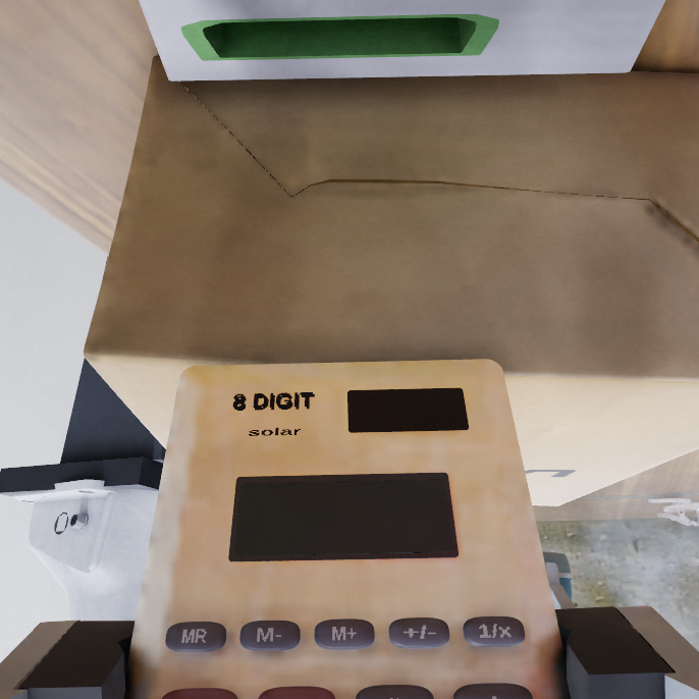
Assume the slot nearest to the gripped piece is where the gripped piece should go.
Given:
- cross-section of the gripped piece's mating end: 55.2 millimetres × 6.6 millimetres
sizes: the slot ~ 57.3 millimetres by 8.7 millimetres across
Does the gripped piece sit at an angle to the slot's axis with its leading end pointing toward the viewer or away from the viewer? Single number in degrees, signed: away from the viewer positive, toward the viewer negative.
12

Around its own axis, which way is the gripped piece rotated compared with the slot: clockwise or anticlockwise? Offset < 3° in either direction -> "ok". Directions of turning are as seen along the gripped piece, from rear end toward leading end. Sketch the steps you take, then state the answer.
Across its leading end, its midline runs from [187, 371] to [494, 363]
Matched to the slot, that would run from [187, 372] to [495, 362]
So it's rolled about 1° clockwise
So: ok

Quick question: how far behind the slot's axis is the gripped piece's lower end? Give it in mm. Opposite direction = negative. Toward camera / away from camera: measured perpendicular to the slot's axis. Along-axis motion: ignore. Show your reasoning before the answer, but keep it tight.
Leading end at [340, 367], slot at [338, 38]
Gap along the axis ≈ 70.9 mm
Pushed straight in, it lands at [346, 76]
Its miss has a component of 38.2 px away from the viewer
Scale that way ≈ 3.81 px/mm
Offset = 38.2 / 3.81 = 10.0 mm
So: 10.0

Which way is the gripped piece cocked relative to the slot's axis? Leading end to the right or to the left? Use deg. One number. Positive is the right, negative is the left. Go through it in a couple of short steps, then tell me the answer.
Leading end at [340, 367]
30 mm back along its center line: [343, 544]
If it were straight, that would be at [336, 552]
The difference has a component of 6.4 px to the right
At about 6.77 px/mm, that's 6.4 / 6.77 = 0.9 mm
Its rear end leans asin(0.9 / 30) = 2° that way, so its leading end points to the left
So: -2
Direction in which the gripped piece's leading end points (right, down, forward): [-0.01, -0.79, 0.61]
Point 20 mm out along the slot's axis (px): [336, 107]
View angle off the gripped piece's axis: 57°
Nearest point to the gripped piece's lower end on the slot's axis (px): [329, 344]
